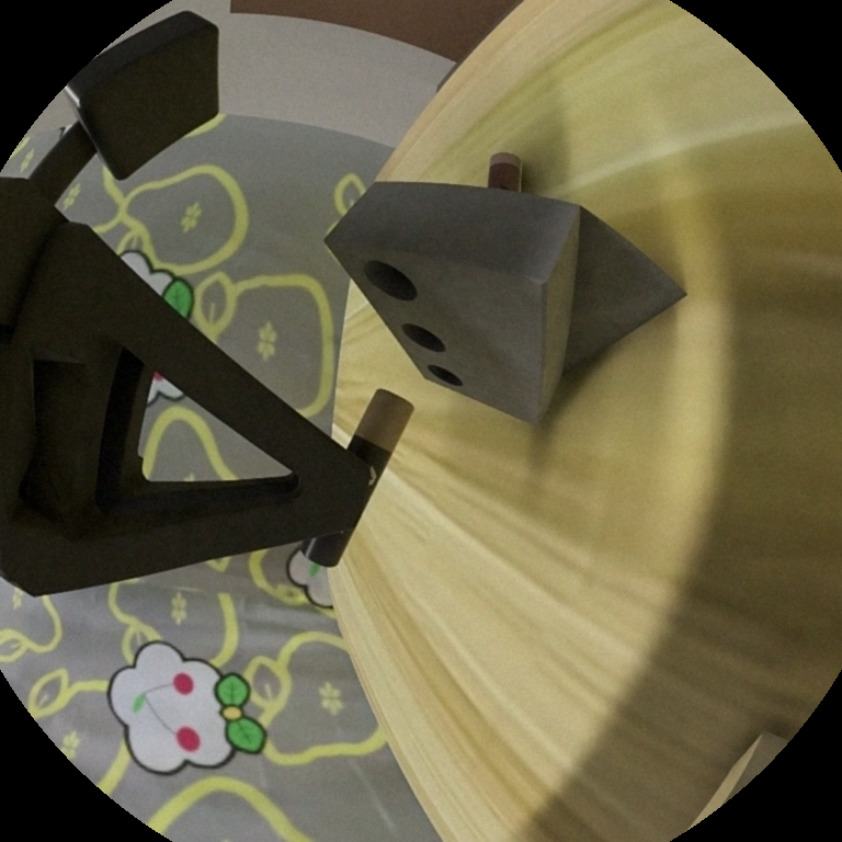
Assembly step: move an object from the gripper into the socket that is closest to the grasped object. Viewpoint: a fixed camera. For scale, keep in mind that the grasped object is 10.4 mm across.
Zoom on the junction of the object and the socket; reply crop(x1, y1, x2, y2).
crop(280, 260, 480, 460)
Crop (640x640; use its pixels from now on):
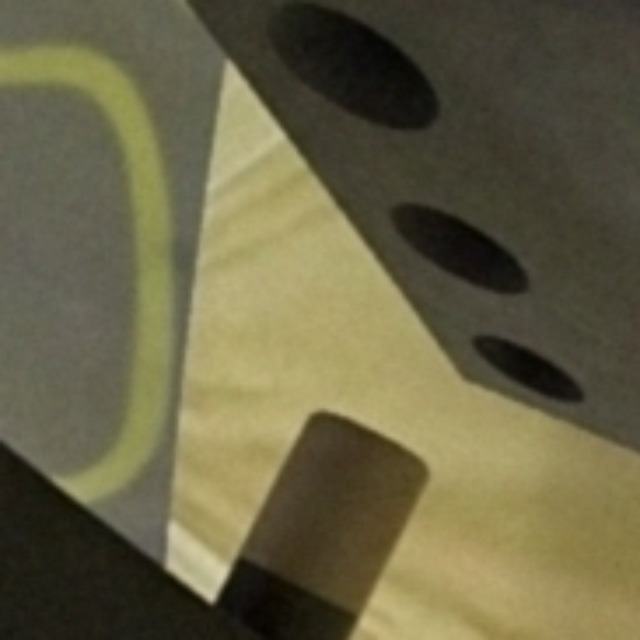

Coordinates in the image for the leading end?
(373, 439)

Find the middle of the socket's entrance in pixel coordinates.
(458, 250)

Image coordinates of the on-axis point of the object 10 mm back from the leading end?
(312, 559)

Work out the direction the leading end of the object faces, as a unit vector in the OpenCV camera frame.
[0.44, -0.89, 0.12]

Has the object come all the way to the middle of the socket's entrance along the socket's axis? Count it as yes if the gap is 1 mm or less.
No

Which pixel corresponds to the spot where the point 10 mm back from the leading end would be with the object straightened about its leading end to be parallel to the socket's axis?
(307, 556)

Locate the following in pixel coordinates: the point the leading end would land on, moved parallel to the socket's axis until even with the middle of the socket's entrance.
(470, 271)

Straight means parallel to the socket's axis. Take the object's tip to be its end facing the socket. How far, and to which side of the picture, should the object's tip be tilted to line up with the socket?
2° to the right

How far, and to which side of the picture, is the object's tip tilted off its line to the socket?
2° to the left

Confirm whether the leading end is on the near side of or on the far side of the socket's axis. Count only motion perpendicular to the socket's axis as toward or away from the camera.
Far side

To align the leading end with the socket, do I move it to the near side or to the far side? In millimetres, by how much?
2.8 mm to the near side

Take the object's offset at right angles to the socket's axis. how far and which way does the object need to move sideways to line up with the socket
1.6 mm left
